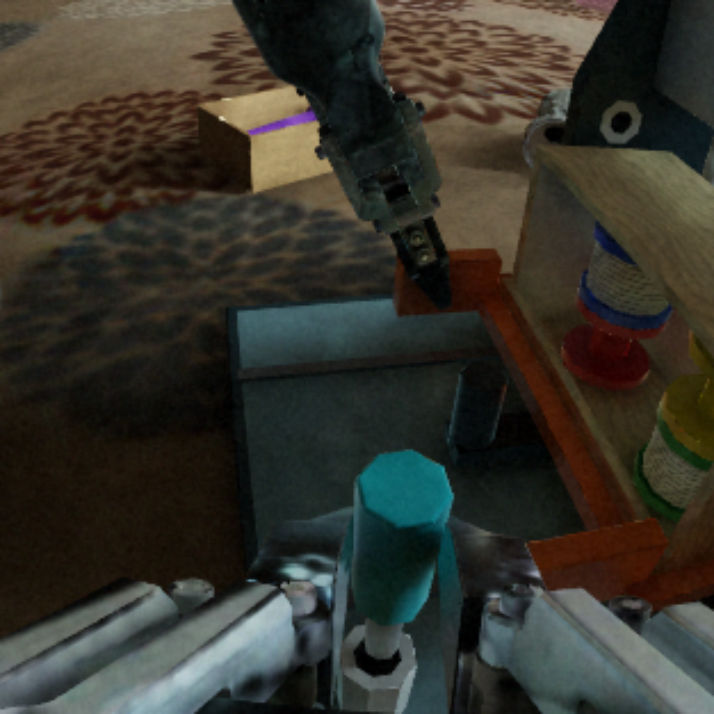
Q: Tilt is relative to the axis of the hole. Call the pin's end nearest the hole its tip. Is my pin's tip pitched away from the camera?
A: Yes.
